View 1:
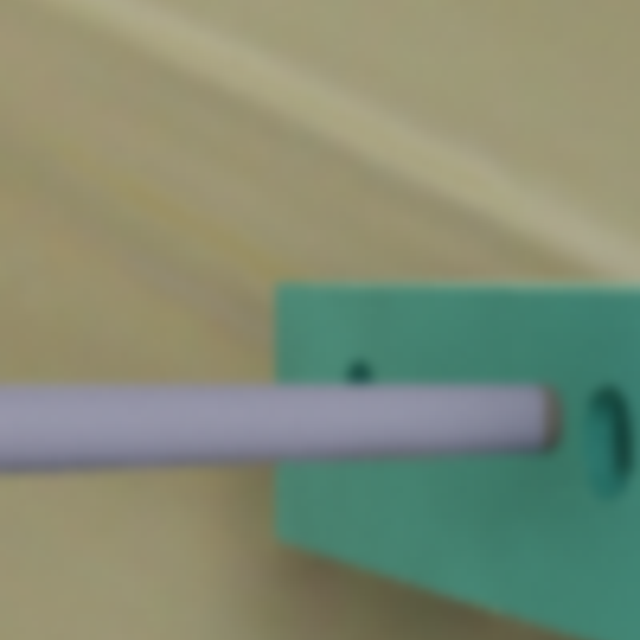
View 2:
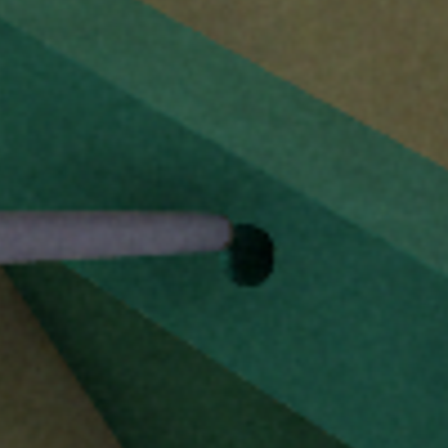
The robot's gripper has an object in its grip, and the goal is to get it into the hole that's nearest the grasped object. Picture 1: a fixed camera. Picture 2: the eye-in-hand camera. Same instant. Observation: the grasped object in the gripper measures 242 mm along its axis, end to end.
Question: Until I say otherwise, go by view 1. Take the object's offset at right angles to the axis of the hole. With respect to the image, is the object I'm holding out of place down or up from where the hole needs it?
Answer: up
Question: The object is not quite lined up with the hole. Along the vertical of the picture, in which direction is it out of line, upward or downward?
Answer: Upward
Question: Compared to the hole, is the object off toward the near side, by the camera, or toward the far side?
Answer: Toward the far side, 3 mm.
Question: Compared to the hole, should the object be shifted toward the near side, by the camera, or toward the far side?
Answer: Toward the near side, 3 mm.
